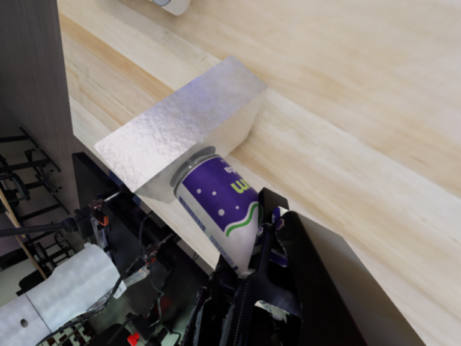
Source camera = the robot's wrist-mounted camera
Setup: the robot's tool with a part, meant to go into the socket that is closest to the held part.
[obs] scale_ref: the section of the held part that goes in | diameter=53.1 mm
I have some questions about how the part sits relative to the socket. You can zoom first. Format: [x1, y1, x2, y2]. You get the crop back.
[120, 110, 300, 290]
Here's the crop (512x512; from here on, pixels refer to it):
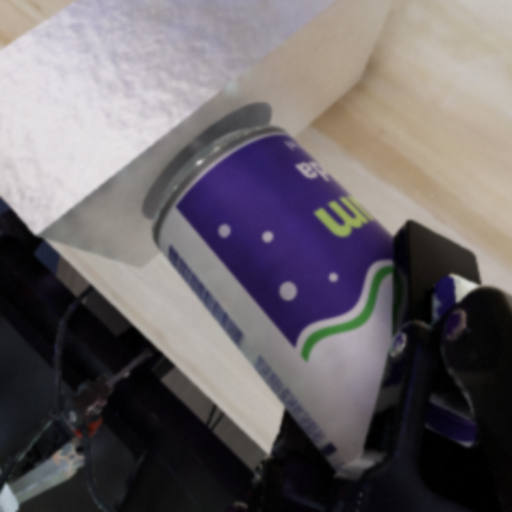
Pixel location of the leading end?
(217, 180)
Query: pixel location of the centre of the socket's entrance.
(211, 162)
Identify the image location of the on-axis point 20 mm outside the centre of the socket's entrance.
(252, 206)
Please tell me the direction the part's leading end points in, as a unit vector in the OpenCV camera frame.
[-0.67, -0.67, 0.30]
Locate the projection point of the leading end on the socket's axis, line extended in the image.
(225, 177)
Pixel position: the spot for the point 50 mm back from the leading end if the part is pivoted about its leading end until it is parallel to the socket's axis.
(326, 297)
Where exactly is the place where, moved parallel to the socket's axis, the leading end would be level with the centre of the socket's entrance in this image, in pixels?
(203, 165)
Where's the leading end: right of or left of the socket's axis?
Left
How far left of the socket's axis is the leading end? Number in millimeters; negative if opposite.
2.5
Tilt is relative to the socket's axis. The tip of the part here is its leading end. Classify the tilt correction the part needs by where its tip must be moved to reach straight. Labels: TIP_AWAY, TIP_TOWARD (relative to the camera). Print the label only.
TIP_TOWARD
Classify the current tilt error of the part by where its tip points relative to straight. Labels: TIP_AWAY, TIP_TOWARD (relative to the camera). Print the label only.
TIP_AWAY
